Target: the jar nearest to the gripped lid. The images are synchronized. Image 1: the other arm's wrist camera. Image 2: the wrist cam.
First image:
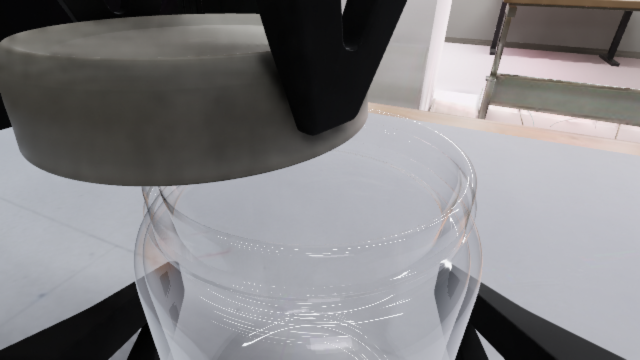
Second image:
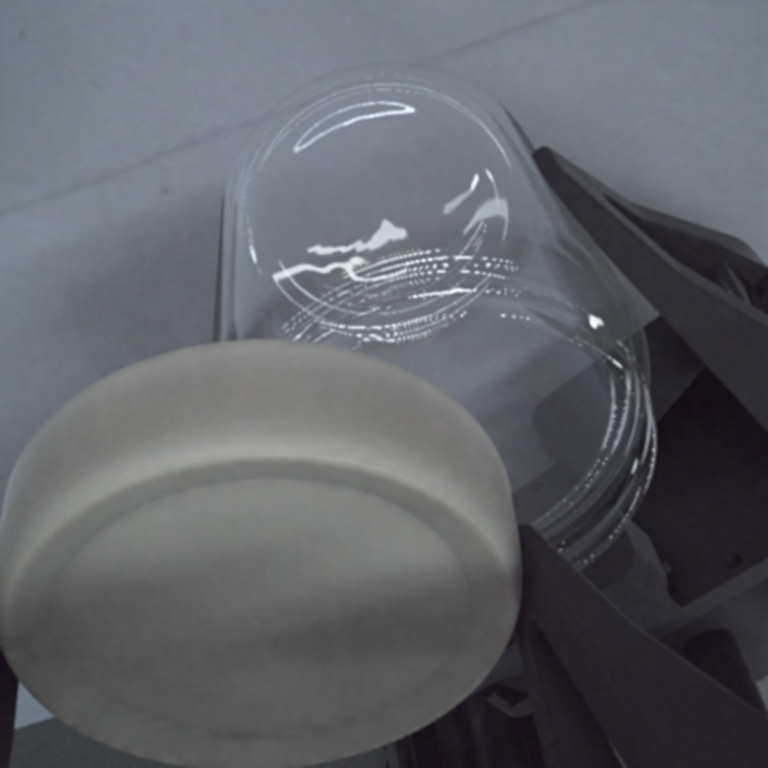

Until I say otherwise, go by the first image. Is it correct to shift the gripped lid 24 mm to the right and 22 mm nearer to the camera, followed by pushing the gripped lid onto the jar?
Yes. It's already straight, so go ahead.
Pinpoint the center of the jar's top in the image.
[311, 148]
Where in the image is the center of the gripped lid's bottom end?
[211, 107]
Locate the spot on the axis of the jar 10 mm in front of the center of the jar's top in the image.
[312, 106]
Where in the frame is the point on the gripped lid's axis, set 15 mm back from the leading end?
[202, 49]
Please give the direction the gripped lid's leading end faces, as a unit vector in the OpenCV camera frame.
[0.00, 0.87, 0.50]
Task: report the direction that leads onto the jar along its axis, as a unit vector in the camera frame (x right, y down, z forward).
[-0.02, 0.87, 0.50]
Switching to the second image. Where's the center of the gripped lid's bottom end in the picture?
[266, 540]
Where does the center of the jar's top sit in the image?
[452, 490]
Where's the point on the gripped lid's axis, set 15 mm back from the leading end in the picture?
[267, 612]
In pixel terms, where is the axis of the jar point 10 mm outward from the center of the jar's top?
[463, 533]
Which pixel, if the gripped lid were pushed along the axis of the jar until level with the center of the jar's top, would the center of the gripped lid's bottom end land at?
[266, 526]
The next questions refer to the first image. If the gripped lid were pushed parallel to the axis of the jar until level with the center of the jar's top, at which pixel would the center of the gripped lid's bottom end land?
[213, 118]
